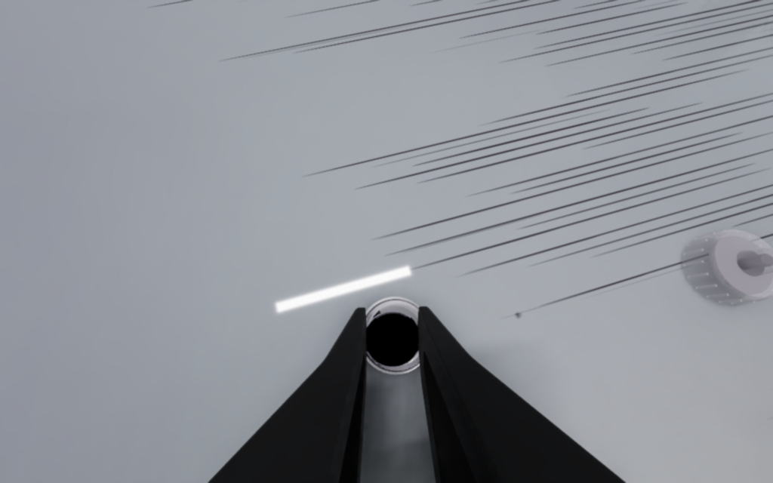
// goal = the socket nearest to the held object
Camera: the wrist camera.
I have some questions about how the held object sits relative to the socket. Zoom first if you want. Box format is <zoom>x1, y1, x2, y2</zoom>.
<zoom>340, 300, 460, 420</zoom>
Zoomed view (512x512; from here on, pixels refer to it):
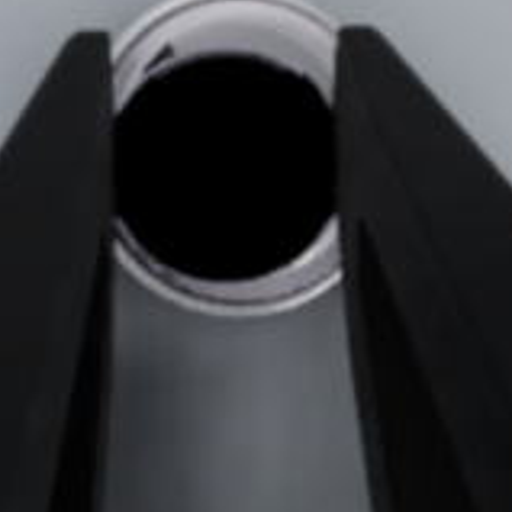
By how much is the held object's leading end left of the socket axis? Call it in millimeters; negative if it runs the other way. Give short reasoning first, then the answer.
Leading end at (224, 155), socket at (241, 145)
Gap along the axis ≈ 4.4 mm
Pushed straight in, it lands at (222, 154)
Its miss has a component of 19.5 px left
Scale that way ≈ 11.28 px/mm
Offset = 19.5 / 11.28 = 1.7 mm
Answer: 1.7
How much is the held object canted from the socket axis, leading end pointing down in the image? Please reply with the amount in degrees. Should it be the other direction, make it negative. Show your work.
Leading end at (224, 155)
10 mm back along its center line: (229, 203)
If it were straight, that would be at (229, 159)
The difference has a component of 44.1 px down in the image
At about 13.56 px/mm, that's 44.1 / 13.56 = 3.3 mm
Its tail end leans asin(3.3 / 10) = 19° that way, so its leading end points up in the image
Answer: -19
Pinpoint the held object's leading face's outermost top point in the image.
(225, 39)
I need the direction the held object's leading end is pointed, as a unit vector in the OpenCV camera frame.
[-0.02, -0.05, 1.00]
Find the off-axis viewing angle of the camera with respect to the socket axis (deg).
3
